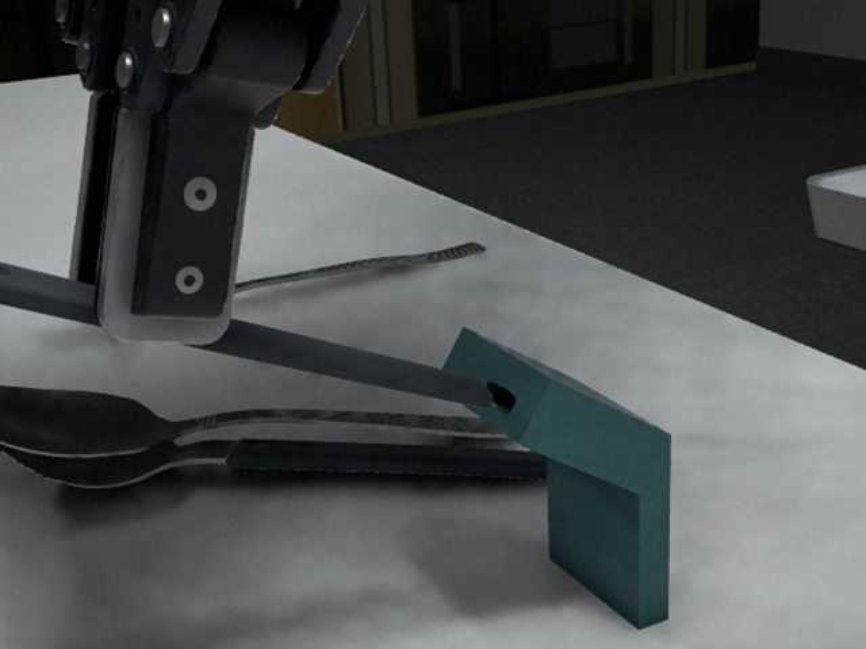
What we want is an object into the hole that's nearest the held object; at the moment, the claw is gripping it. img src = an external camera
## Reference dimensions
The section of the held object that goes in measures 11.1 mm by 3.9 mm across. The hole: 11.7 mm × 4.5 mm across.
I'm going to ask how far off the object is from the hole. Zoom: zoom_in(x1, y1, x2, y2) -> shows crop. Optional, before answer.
zoom_in(350, 230, 570, 450)
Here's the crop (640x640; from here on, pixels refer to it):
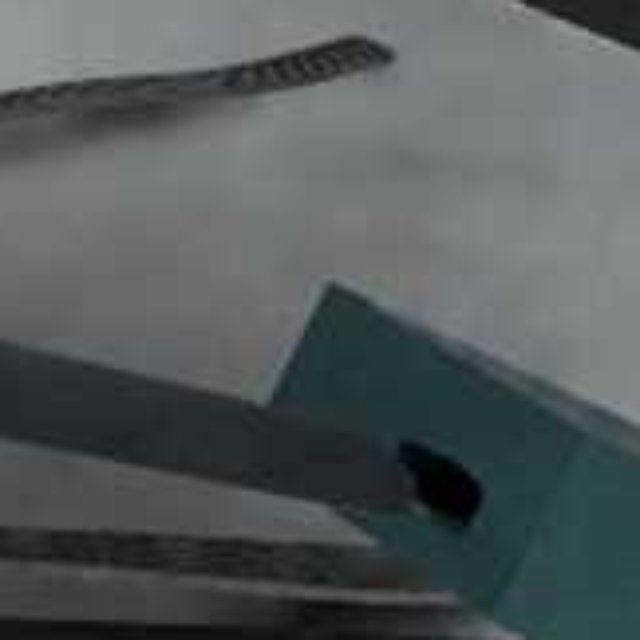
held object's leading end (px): (388, 473)
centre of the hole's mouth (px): (433, 484)
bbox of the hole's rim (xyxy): [384, 440, 482, 535]
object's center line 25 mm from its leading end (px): (91, 404)
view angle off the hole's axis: 53 deg
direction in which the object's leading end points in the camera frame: [0.82, 0.21, 0.54]

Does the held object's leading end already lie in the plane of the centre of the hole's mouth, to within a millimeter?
no
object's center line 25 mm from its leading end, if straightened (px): (113, 353)

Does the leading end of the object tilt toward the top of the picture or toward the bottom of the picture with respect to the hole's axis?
up

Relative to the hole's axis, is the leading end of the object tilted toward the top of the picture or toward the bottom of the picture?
up

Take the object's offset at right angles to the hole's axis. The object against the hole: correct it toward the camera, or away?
away
